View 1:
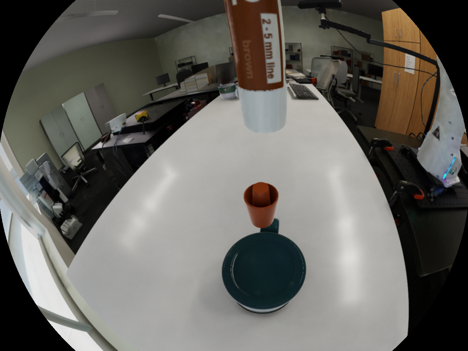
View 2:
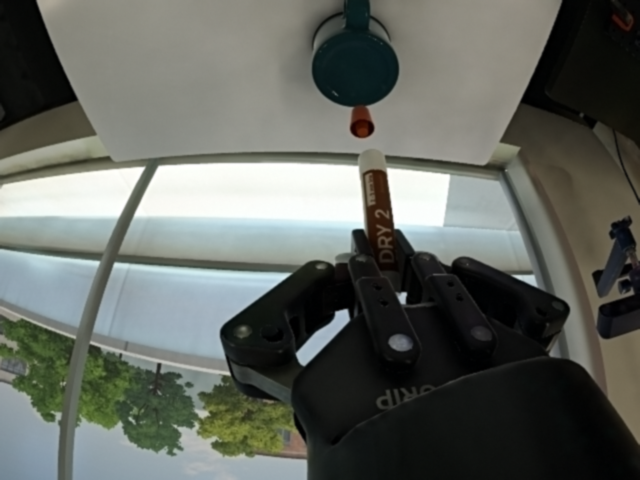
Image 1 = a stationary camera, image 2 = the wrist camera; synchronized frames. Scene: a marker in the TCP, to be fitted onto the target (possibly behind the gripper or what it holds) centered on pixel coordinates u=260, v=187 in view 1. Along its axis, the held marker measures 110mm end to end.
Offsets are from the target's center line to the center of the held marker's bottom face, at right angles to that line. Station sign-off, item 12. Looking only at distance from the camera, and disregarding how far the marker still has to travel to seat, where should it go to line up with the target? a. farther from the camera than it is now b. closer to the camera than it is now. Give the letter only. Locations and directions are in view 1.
b
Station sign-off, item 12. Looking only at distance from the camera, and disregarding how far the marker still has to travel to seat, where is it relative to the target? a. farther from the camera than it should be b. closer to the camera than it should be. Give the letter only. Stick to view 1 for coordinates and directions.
a
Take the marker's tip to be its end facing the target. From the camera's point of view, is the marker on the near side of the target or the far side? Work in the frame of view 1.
The far side.
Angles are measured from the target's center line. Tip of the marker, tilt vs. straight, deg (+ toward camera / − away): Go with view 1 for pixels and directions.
-8°
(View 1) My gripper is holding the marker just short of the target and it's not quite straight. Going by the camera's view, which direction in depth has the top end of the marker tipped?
Toward the camera
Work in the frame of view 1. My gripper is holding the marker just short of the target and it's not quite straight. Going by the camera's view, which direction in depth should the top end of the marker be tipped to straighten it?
Away from the camera
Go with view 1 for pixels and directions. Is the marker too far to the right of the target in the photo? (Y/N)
Y
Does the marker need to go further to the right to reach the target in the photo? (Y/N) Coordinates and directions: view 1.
N
